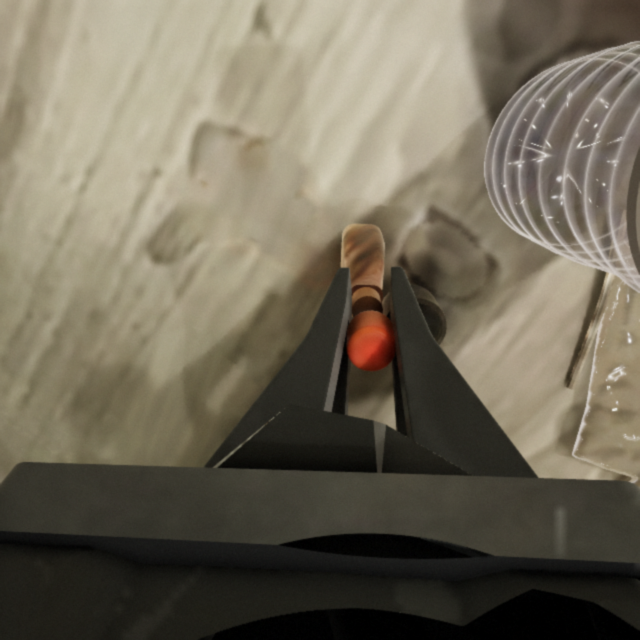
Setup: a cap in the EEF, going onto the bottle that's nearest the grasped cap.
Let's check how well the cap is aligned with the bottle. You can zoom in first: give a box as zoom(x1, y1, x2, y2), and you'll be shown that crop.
zoom(330, 280, 430, 380)
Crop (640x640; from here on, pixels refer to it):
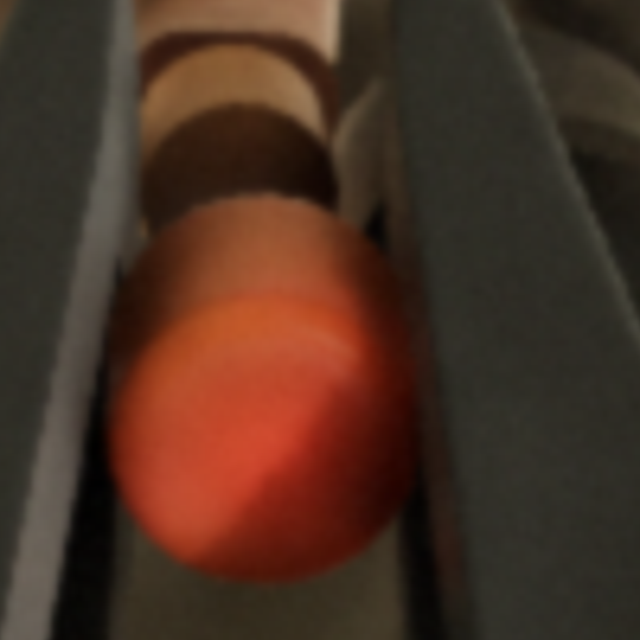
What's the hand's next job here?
Tilt the cap's tail end 2.9° right, pivoting on its leading end. Then push it straight on.
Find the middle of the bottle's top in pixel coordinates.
(239, 197)
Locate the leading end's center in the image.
(260, 330)
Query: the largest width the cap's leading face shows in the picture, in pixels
304 px
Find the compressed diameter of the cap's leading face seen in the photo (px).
281 px
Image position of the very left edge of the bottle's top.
(140, 214)
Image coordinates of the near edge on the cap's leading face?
(236, 188)
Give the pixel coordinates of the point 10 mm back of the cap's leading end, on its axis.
(262, 419)
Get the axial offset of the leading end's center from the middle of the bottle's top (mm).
16.8 mm
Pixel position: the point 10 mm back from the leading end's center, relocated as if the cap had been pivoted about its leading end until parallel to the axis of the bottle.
(276, 425)
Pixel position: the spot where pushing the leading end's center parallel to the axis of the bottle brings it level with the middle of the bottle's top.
(238, 197)
